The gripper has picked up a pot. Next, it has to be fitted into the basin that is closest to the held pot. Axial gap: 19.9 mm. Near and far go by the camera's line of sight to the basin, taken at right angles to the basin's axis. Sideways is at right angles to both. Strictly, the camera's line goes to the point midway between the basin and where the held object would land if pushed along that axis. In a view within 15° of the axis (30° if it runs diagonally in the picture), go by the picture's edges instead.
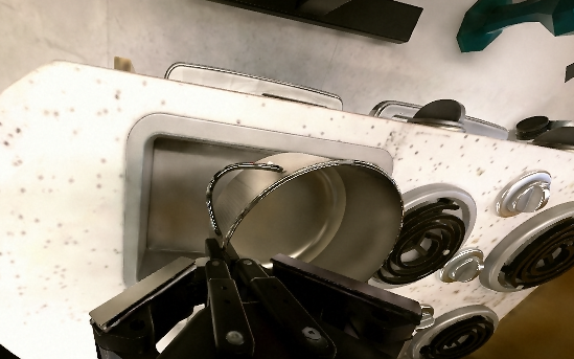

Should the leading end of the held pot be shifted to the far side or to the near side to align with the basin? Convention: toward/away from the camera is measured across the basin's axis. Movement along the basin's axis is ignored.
Far side

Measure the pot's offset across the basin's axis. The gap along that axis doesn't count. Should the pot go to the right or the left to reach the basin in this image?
The left

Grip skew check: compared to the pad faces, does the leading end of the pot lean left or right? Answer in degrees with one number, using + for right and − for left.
-4.9

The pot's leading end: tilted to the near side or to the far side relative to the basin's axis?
Near side
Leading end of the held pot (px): (269, 218)
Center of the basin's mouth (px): (249, 232)
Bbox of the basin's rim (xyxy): [135, 131, 384, 294]
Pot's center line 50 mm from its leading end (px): (300, 247)
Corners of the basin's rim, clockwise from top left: (145, 131), (384, 166), (314, 294), (135, 287)
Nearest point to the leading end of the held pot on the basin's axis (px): (257, 241)
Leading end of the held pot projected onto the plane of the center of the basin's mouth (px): (261, 210)
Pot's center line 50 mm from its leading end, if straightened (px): (299, 246)
